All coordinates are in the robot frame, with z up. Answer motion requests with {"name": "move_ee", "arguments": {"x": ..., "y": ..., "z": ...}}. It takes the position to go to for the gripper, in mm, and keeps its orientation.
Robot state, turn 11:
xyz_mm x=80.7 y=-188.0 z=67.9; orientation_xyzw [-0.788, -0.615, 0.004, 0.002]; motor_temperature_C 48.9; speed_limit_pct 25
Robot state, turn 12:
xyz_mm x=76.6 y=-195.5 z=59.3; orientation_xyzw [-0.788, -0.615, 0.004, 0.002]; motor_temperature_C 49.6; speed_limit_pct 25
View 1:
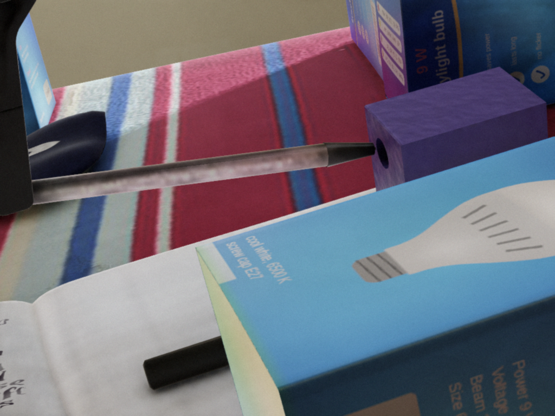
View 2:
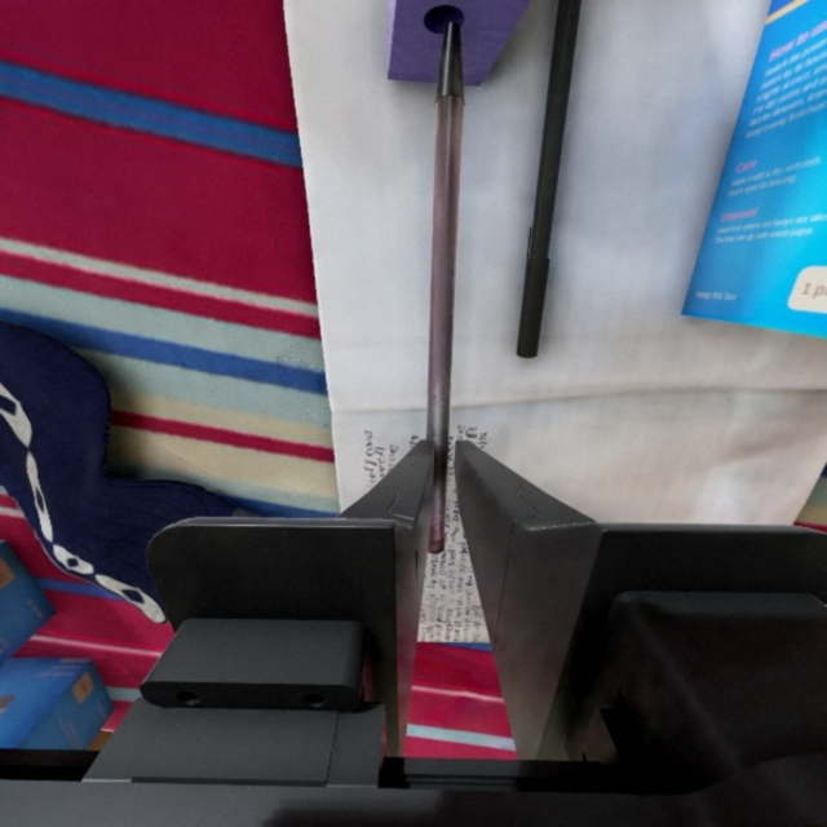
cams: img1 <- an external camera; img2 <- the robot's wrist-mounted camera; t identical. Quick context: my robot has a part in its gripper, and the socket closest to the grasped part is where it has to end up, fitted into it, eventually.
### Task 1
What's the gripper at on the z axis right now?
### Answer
59.3 mm
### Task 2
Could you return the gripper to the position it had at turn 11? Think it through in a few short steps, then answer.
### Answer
Now at x=76.6 y=-195.5 z=59.3
Move by x=4.1 y=7.5 z=8.6
x: 76.6 + 4.1 = 80.7
y: -195.5 + 7.5 = -188.0
z: 59.3 + 8.6 = 67.9
Final answer: {"name": "move_ee", "arguments": {"x": 80.7, "y": -188.0, "z": 67.9}}
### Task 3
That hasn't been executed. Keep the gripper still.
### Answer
{"name": "move_ee", "arguments": {"x": 76.6, "y": -195.5, "z": 59.3}}
